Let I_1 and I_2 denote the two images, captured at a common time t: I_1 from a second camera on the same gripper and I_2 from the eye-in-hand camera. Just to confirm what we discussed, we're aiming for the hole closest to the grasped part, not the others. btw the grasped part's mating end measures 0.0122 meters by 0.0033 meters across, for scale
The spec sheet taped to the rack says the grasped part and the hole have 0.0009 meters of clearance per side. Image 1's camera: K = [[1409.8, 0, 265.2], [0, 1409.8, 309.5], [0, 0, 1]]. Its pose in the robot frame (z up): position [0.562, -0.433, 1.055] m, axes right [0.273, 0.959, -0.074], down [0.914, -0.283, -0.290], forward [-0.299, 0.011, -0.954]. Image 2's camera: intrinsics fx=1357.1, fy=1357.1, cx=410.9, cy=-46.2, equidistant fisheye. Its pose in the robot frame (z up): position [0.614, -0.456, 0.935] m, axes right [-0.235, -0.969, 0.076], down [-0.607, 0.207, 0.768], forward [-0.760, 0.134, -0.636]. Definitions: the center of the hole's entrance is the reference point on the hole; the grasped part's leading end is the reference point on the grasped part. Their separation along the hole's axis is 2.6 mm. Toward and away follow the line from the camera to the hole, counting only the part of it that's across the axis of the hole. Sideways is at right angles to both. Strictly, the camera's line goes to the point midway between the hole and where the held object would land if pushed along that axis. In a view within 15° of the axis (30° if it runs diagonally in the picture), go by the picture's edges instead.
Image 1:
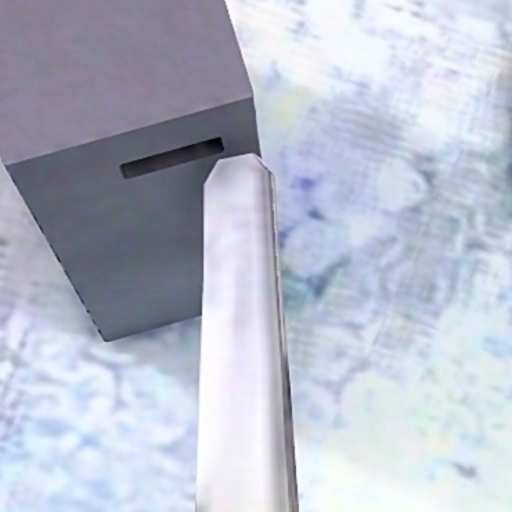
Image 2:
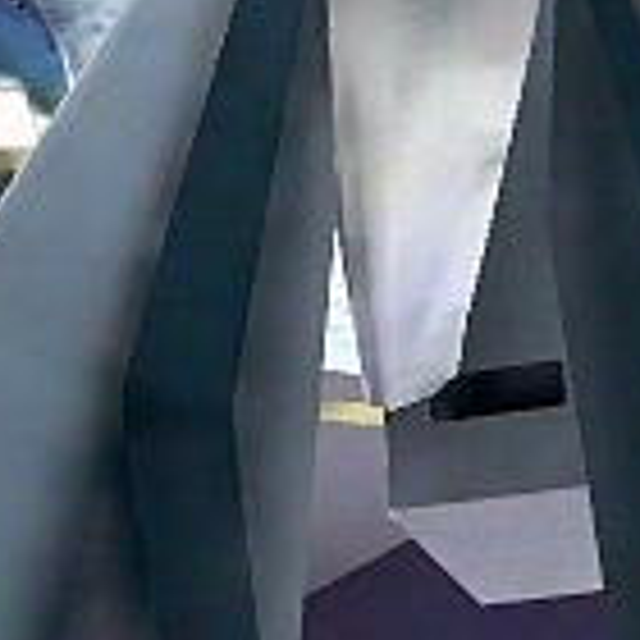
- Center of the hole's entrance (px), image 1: (172, 158)
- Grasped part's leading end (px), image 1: (238, 159)
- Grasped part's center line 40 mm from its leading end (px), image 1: (244, 459)
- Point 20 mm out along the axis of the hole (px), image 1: (212, 297)
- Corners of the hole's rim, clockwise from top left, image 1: (118, 165), (221, 136), (224, 151), (123, 180)
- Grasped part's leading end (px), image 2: (410, 391)
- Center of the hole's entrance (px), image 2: (496, 391)
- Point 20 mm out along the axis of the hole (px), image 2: (455, 316)
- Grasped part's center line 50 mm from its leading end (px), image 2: (420, 142)
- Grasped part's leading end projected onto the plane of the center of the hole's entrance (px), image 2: (416, 399)
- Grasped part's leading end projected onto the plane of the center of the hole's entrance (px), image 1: (233, 142)
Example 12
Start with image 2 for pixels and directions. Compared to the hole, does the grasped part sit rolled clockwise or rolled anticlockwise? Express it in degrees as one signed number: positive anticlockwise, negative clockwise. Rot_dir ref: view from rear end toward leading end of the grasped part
20.1
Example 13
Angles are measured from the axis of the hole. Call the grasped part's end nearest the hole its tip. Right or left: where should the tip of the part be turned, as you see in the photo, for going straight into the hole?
right
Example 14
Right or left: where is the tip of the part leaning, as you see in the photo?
left
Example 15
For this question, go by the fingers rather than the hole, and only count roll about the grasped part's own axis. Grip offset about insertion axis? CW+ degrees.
-22.9°
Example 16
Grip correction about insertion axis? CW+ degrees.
+22.9°
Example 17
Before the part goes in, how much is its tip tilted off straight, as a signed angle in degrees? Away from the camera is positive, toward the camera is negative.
+7.4°
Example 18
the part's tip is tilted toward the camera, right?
no
